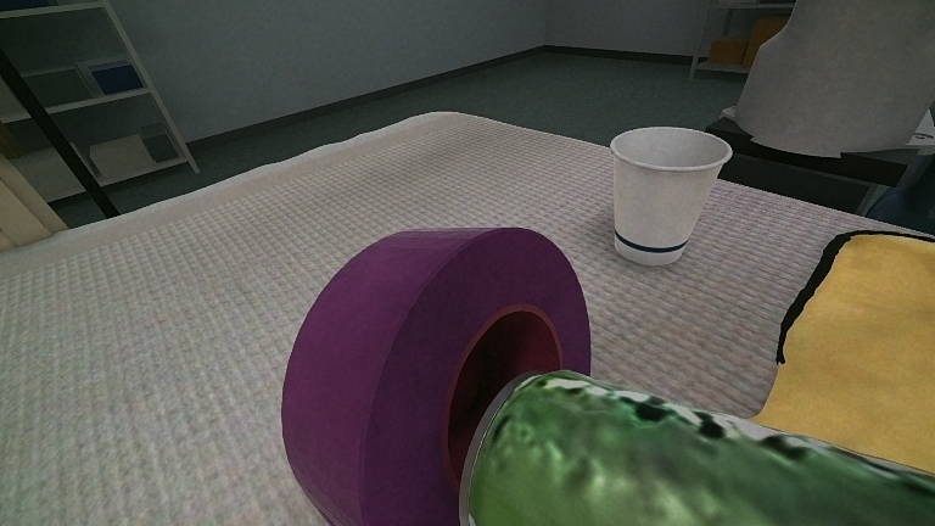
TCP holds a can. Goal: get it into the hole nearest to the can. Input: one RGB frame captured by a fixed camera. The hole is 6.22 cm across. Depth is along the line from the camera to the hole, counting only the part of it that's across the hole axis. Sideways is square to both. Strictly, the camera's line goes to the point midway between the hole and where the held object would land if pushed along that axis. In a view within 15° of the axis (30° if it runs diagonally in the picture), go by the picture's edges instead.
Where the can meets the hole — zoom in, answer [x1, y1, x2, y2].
[270, 36, 760, 526]
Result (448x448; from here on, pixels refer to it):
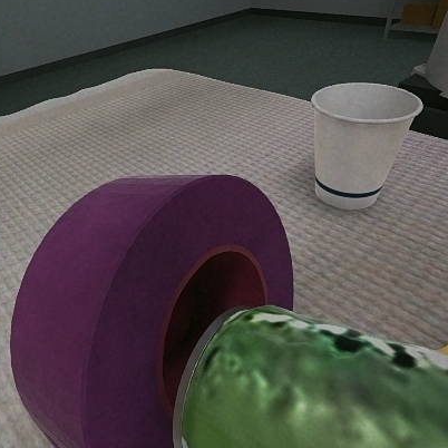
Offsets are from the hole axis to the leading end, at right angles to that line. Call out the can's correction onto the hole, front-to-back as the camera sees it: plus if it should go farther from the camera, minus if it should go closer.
+7.1 mm
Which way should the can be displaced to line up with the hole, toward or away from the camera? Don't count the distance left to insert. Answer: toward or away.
away
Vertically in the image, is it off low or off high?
Low
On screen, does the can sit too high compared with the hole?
No
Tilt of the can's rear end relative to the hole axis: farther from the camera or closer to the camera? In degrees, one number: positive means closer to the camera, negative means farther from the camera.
-1
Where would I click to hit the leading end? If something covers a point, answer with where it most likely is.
(227, 386)
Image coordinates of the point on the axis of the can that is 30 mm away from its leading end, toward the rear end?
(321, 432)
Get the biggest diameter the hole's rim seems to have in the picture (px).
177 px
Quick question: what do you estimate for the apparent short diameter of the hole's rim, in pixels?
94 px
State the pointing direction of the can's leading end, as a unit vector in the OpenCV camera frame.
[-0.74, -0.07, 0.67]
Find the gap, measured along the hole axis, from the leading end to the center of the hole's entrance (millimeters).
12.4 mm
